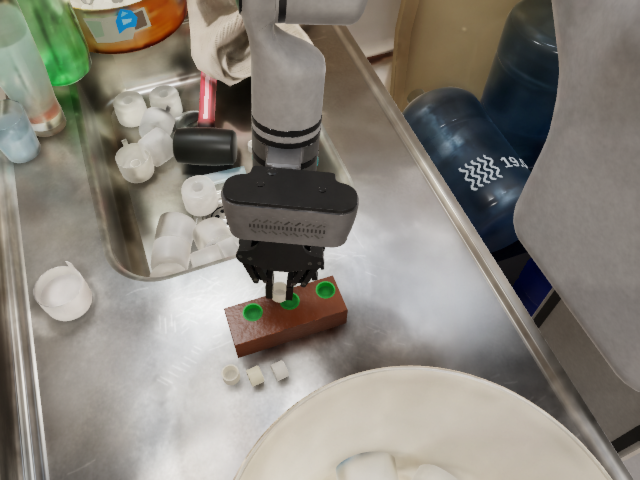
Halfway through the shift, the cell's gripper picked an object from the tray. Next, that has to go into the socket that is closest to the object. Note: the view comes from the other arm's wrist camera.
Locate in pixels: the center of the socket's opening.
(289, 300)

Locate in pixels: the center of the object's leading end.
(279, 296)

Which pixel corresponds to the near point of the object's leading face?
(280, 303)

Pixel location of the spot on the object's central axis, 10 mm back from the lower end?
(279, 290)

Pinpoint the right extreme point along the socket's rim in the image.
(298, 300)

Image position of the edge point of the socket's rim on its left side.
(280, 301)

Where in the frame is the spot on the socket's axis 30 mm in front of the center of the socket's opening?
(288, 287)

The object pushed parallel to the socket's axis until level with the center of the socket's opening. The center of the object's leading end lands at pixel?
(279, 300)
